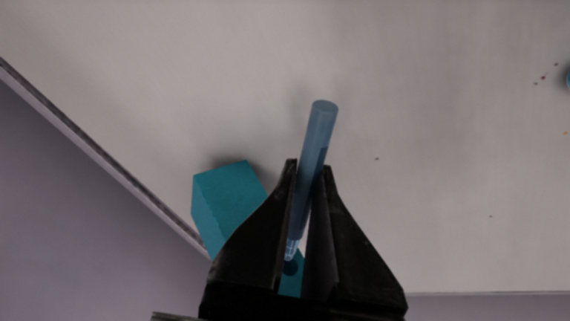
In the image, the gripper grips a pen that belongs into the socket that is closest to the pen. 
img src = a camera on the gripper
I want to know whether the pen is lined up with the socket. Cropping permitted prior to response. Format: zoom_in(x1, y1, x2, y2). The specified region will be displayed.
zoom_in(220, 190, 320, 290)
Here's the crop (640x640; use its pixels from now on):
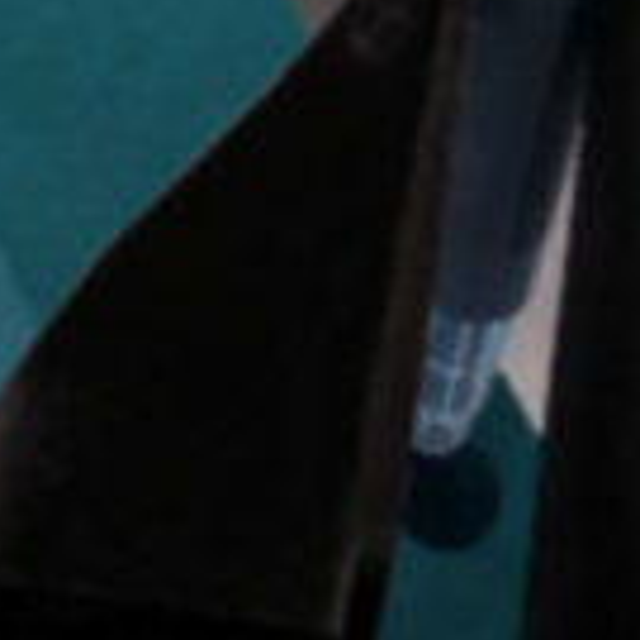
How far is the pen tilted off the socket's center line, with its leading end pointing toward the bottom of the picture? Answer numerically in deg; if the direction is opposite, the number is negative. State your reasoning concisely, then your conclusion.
Leading end at (422, 470)
50 mm back along its center line: (519, 80)
If it were straight, that would be at (579, 223)
The difference has a component of 149.0 px toward the top of the picture
At about 11.24 px/mm, that's 149.0 / 11.24 = 13.3 mm
Its tail end leans asin(13.3 / 50) = 15° that way, so its leading end points toward the bottom of the picture
So: +15
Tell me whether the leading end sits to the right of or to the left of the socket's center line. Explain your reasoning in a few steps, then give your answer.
Leading end at (422, 470), socket at (443, 490)
Gap along the axis ≈ 2.2 mm
Pushed straight in, it lands at (416, 478)
Its miss has a component of 27.1 px to the left
Scale that way ≈ 10.27 px/mm
Offset = 27.1 / 10.27 = 2.6 mm
So: Left
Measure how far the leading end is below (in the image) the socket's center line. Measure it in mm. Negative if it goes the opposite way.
-0.9
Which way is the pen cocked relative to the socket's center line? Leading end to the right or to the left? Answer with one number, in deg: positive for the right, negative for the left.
+4
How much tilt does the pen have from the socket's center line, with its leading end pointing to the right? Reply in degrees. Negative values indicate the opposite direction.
+4
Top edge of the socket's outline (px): (443, 430)
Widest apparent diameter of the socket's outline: 126 px
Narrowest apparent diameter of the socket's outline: 113 px
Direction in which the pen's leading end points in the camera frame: [-0.16, 0.80, 0.58]
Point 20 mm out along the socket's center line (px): (500, 405)
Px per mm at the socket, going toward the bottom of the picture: 10.4
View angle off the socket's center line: 26 degrees
